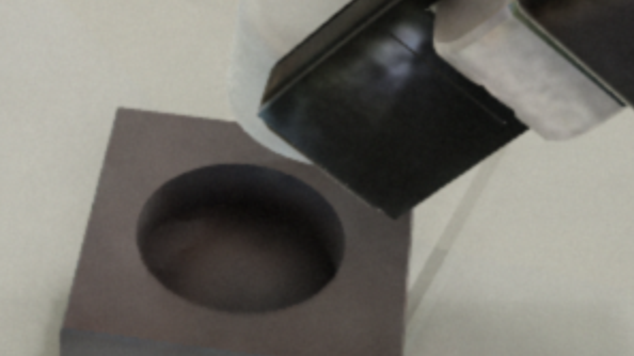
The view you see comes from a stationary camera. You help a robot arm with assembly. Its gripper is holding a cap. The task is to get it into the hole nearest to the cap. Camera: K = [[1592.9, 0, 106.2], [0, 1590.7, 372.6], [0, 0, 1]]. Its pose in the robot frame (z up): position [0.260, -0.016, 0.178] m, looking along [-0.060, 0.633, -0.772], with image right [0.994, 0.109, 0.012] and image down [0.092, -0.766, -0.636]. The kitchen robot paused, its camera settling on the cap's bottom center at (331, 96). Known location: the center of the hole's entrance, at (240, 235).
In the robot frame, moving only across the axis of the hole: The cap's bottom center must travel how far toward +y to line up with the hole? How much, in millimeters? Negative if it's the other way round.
-5.1
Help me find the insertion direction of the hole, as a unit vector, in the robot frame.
[0.00, 0.00, -1.00]
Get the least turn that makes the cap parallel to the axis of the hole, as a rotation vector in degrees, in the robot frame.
[1, -1, 0]
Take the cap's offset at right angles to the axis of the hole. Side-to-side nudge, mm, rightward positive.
-9.0 mm
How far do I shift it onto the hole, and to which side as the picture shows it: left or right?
9.0 mm to the left
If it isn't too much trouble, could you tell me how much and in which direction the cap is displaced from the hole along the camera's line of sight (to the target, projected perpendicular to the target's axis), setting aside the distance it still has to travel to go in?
5.6 mm away from the camera
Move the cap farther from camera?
No
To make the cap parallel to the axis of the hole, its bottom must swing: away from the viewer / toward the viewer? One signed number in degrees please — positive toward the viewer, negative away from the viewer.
-1
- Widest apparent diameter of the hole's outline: 210 px
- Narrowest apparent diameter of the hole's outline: 148 px
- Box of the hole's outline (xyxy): [136, 163, 344, 313]
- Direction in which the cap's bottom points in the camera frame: [-0.03, 0.65, 0.76]
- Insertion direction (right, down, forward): [-0.01, 0.64, 0.77]
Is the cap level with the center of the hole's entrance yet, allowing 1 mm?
No
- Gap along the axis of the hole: 19.9 mm
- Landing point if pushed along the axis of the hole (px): (313, 213)
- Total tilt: 1 deg
